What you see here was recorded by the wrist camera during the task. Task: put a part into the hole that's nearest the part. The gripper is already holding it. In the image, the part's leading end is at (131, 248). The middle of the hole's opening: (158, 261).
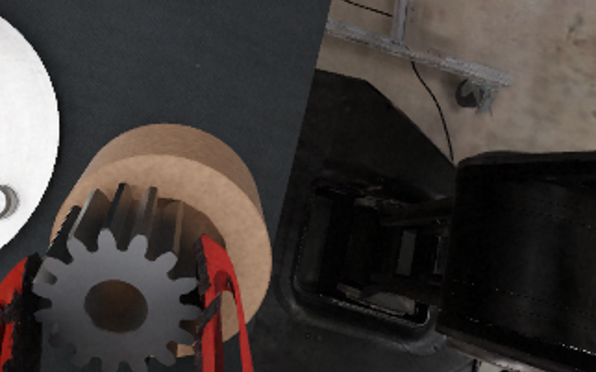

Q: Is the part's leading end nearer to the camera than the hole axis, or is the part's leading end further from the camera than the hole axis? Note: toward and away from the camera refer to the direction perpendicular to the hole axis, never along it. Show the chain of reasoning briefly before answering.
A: Leading end at (131, 248), hole at (158, 261)
Gap along the axis ≈ 11.7 mm
Pushed straight in, it lands at (137, 229)
Its miss has a component of 26.0 px nearer to the camera
Scale that way ≈ 2.89 px/mm
Offset = 26.0 / 2.89 = 9.0 mm
Answer: Nearer
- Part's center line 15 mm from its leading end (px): (123, 280)
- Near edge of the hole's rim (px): (173, 198)
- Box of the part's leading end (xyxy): [60, 182, 205, 310]
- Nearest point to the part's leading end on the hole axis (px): (155, 282)
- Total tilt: 3 deg
